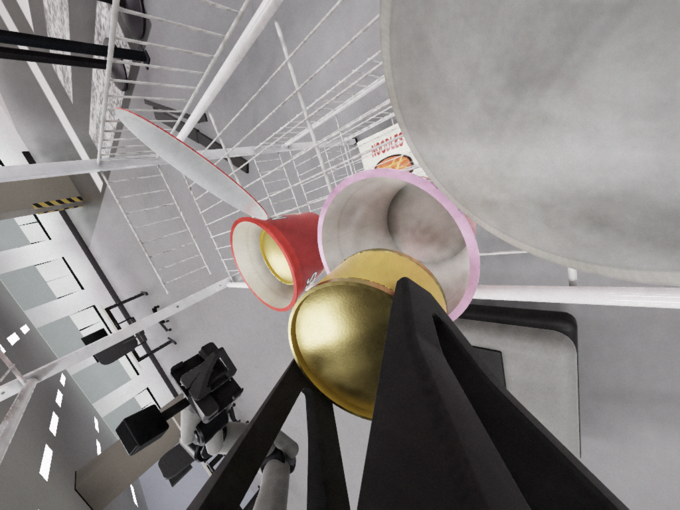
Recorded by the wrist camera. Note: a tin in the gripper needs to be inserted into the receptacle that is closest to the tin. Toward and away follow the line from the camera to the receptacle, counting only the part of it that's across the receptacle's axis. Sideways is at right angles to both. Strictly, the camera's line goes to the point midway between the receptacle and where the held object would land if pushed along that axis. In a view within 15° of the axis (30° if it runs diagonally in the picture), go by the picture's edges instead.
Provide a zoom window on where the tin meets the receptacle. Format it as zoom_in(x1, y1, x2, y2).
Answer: zoom_in(250, 70, 670, 490)
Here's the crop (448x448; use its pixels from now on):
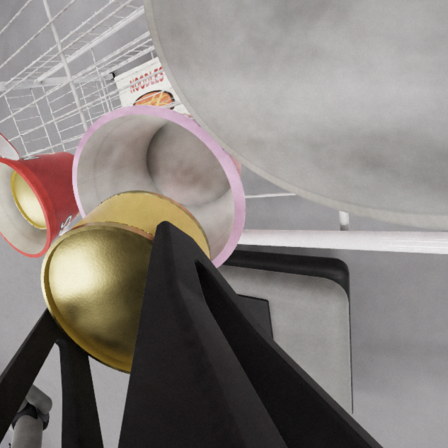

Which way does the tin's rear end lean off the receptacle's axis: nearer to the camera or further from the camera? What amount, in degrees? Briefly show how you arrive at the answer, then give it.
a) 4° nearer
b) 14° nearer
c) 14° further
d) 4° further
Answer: Leading end at (141, 250)
30 mm back along its center line: (122, 288)
If it were straight, that would be at (106, 290)
The difference has a component of 10.6 px nearer to the camera
At about 1.45 px/mm, that's 10.6 / 1.45 = 7.3 mm
Its rear end leans asin(7.3 / 30) = 14° that way, so its leading end points further from the camera
Answer: b

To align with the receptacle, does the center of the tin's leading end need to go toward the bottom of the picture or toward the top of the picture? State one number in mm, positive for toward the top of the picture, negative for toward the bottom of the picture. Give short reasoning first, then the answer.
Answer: Leading end at (141, 250), receptacle at (140, 201)
Gap along the axis ≈ 13.8 mm
Pushed straight in, it lands at (154, 236)
Its miss has a component of 34.8 px toward the bottom of the picture
Scale that way ≈ 1.96 px/mm
Offset = 34.8 / 1.96 = 17.8 mm
Answer: 17.8

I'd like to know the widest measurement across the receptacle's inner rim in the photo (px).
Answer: 175

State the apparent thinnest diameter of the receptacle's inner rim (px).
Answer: 138

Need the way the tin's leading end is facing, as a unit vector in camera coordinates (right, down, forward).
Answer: [0.40, -0.31, 0.86]

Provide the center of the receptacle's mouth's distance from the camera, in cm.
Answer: 13.2 cm

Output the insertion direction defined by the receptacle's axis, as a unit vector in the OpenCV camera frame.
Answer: [0.60, -0.39, 0.70]
